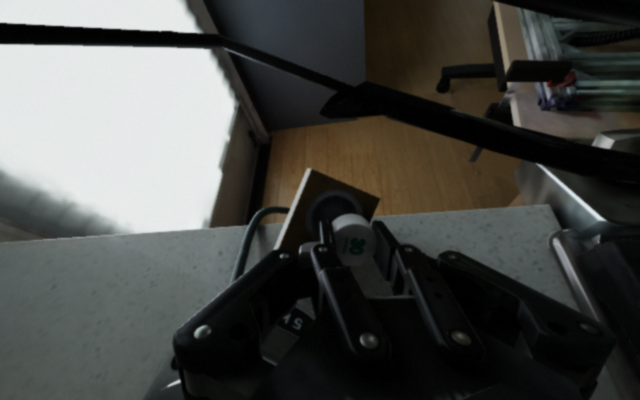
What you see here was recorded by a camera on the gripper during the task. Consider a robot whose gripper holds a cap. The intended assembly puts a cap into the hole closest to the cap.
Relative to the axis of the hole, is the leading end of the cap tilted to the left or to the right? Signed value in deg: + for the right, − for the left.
8

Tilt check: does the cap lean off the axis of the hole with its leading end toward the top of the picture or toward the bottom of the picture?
up

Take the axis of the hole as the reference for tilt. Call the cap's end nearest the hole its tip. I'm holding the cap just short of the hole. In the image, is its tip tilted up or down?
Up

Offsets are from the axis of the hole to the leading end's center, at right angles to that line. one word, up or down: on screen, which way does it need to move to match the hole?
up

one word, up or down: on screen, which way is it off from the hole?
down

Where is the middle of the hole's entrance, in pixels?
[334, 219]

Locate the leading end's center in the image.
[349, 234]

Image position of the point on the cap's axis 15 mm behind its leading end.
[353, 245]

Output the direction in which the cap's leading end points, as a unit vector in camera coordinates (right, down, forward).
[-0.04, -0.32, 0.95]

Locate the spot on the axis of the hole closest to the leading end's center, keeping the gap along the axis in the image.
[336, 220]

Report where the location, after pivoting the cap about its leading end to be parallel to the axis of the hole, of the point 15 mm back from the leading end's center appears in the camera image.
[356, 241]

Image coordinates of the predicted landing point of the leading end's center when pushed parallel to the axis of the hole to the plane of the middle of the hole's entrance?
[347, 232]

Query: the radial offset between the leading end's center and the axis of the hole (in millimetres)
13.4 mm
